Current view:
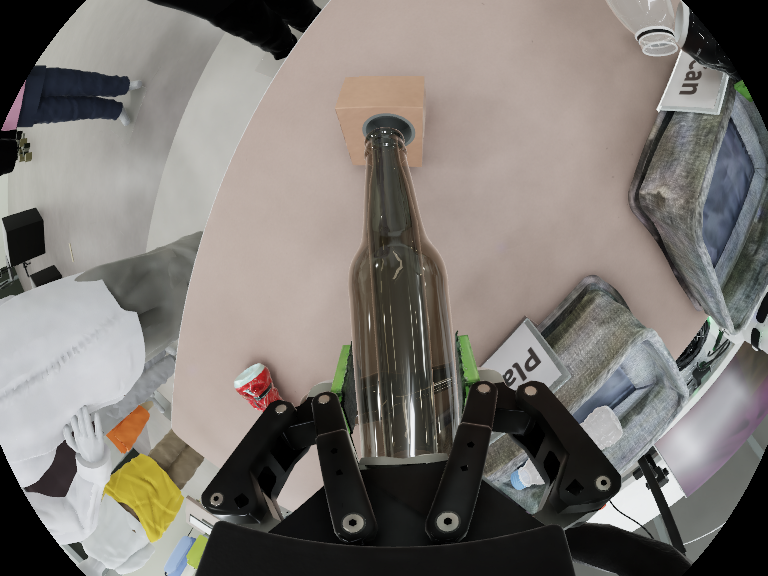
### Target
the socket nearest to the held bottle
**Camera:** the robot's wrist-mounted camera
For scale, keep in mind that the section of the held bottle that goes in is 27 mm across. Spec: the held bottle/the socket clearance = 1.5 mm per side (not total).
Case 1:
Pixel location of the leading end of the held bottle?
(383, 138)
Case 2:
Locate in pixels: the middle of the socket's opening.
(388, 132)
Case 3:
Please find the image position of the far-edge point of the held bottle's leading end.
(382, 150)
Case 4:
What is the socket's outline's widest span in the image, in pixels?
46 px
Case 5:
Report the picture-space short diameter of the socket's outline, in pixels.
30 px
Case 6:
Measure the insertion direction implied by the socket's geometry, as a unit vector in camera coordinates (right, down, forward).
[0.11, -0.97, 0.23]
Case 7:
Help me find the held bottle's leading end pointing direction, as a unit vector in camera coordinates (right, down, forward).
[-0.08, -0.98, 0.18]
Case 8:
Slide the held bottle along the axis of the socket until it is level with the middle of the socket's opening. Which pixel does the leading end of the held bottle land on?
(384, 134)
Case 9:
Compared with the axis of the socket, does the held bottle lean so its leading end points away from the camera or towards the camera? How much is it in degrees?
Towards, 2 deg
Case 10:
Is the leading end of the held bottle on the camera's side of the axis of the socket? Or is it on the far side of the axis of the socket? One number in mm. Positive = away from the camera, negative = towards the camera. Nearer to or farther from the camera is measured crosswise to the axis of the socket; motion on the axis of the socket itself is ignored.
2
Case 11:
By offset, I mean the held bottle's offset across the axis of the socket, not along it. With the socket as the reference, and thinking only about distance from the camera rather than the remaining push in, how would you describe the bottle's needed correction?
Closer to the camera
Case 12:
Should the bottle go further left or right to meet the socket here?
right
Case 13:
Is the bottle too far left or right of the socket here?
left
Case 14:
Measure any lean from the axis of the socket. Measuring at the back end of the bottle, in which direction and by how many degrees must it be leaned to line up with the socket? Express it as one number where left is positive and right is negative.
+11°
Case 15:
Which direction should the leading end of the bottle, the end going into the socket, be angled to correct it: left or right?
right
